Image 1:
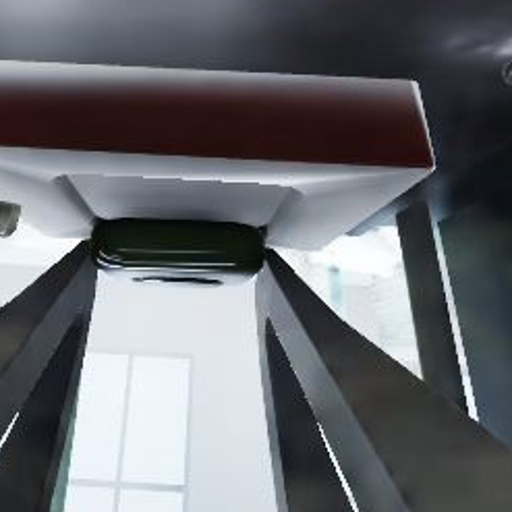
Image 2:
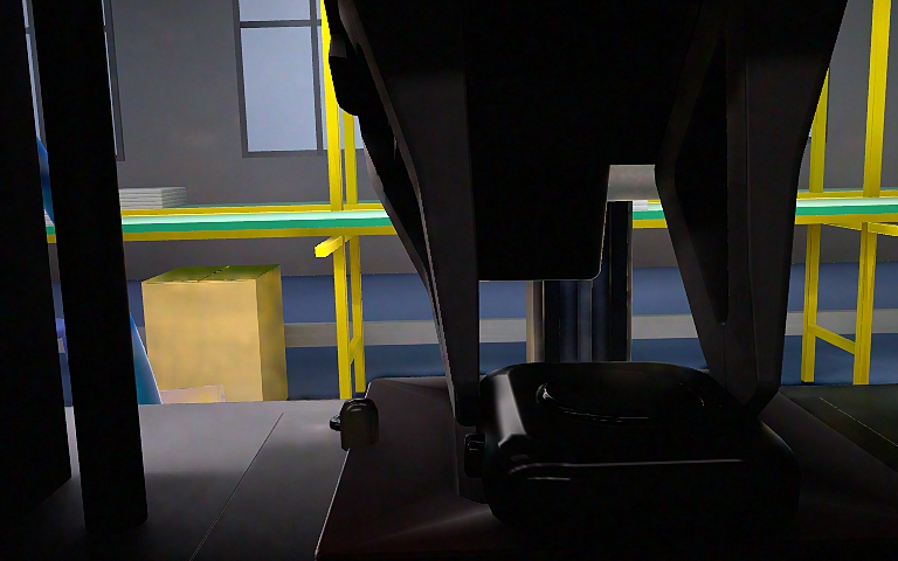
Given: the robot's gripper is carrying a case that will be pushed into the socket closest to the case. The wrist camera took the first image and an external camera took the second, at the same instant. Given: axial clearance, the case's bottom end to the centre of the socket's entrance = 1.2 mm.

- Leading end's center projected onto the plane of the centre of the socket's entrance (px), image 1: [179, 230]
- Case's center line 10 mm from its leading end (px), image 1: [177, 278]
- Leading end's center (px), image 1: [179, 235]
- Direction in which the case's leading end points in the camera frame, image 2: [0.01, 0.98, 0.18]
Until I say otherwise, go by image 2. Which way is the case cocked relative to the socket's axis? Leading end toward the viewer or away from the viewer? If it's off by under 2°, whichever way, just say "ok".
ok
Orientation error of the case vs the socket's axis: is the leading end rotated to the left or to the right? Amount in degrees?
Left, 1°
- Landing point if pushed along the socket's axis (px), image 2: [614, 474]
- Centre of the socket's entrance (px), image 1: [178, 214]
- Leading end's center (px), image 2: [614, 466]
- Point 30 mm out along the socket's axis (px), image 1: [168, 376]
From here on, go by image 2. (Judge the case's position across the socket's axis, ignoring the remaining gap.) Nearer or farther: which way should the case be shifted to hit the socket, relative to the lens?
Farther
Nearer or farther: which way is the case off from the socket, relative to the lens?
Nearer
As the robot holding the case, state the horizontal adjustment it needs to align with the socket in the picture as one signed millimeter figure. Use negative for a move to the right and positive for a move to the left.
+3.4 mm
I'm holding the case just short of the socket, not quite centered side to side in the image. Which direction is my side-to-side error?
Rightward.
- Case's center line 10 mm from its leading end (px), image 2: [617, 400]
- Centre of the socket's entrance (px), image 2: [592, 434]
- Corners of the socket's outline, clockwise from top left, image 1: [38, 171], [314, 186], [269, 242], [92, 232]
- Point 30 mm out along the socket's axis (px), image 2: [592, 253]
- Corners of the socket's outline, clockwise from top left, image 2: [446, 392], [687, 385], [811, 496], [449, 507]
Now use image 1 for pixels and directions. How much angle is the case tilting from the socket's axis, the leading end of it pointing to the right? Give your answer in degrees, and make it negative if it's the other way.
-1
